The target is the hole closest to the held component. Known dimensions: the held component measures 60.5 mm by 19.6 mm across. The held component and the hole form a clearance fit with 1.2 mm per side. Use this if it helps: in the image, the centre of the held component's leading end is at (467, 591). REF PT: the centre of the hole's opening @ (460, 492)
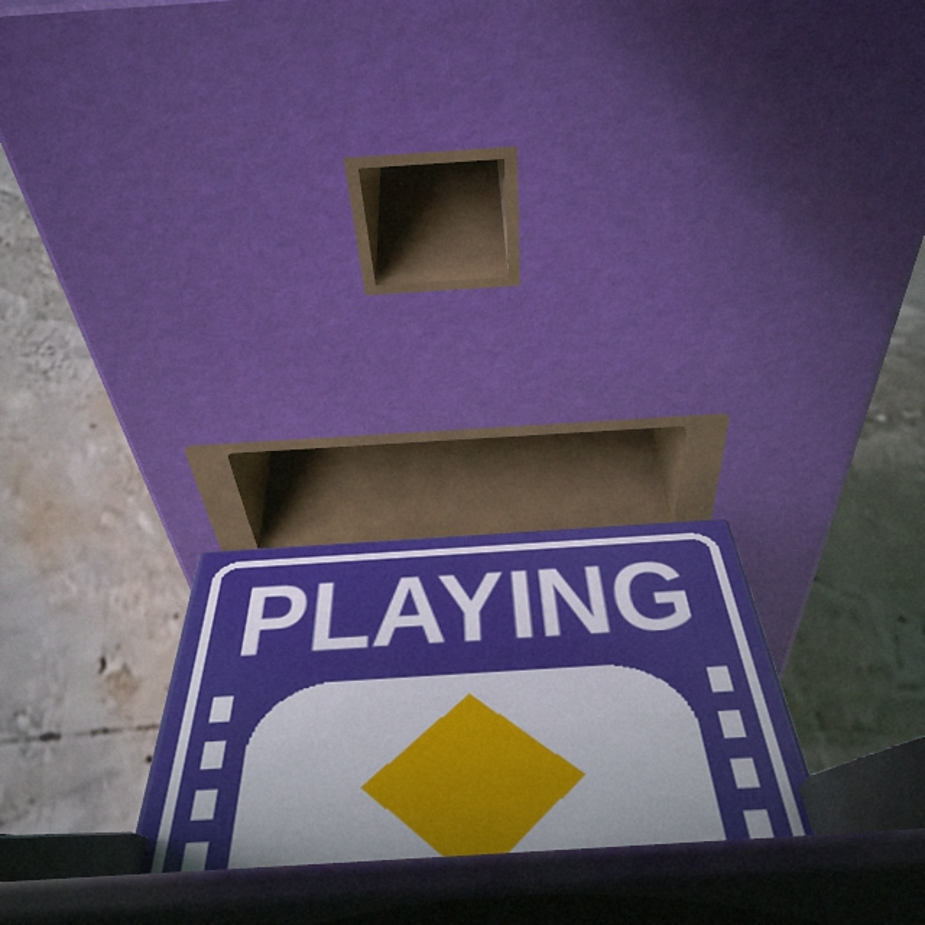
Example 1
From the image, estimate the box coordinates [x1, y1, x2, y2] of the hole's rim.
[226, 425, 687, 552]
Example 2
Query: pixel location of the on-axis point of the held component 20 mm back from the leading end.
(473, 732)
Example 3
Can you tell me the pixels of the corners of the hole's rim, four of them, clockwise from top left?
(226, 453), (687, 425), (673, 528), (258, 552)
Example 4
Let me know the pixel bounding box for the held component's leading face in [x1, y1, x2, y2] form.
[198, 515, 729, 659]
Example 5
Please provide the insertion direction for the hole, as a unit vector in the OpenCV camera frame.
[-0.03, -0.74, 0.68]
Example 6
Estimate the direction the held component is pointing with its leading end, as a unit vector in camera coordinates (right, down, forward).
[-0.03, -0.65, 0.76]
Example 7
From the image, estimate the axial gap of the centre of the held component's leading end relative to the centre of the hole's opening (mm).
25.2
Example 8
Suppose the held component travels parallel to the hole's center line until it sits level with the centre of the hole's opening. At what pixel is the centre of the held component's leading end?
(461, 439)
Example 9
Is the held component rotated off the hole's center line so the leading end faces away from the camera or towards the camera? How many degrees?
7° away
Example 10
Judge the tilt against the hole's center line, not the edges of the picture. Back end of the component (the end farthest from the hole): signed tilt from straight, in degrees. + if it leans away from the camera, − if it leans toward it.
-7°
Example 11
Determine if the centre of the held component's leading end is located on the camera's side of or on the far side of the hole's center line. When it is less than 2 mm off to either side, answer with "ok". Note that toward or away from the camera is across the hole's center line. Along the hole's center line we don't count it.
Camera's side
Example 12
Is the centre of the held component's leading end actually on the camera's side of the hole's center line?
Yes
